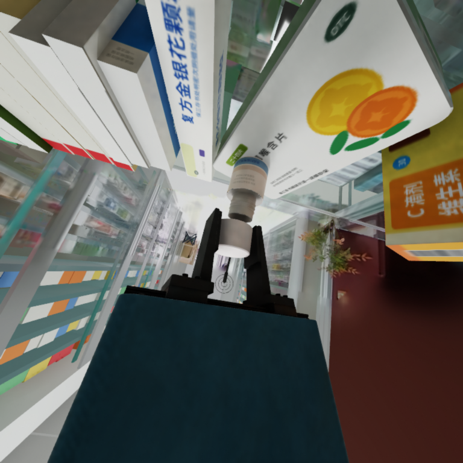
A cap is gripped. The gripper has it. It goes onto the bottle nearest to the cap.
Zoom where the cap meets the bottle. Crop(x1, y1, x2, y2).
crop(190, 190, 290, 290)
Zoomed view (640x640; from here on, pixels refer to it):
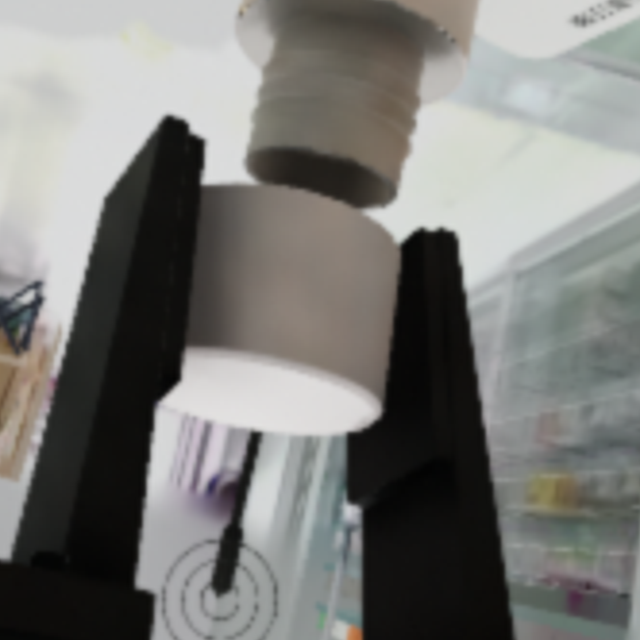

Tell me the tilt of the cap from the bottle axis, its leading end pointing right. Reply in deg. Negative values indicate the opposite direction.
-3

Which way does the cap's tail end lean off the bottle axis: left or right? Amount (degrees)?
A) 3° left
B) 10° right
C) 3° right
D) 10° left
C

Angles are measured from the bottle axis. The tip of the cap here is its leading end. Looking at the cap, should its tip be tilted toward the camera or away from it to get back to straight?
toward

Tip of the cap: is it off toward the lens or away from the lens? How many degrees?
Away from the lens, 7°

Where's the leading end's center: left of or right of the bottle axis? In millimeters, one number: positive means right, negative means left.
-4.7

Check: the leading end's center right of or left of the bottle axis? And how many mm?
left, 4.7 mm

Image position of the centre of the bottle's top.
[319, 180]

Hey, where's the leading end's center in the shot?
[276, 241]

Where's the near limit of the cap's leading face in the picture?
[286, 185]

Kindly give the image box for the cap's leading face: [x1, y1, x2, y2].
[155, 181, 400, 290]

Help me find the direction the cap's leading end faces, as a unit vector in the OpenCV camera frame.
[0.16, -0.91, 0.38]

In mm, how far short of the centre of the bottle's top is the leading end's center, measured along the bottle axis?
12.0 mm

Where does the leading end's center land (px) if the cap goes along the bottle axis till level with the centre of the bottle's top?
[292, 173]

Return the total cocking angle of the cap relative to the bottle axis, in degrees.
8°
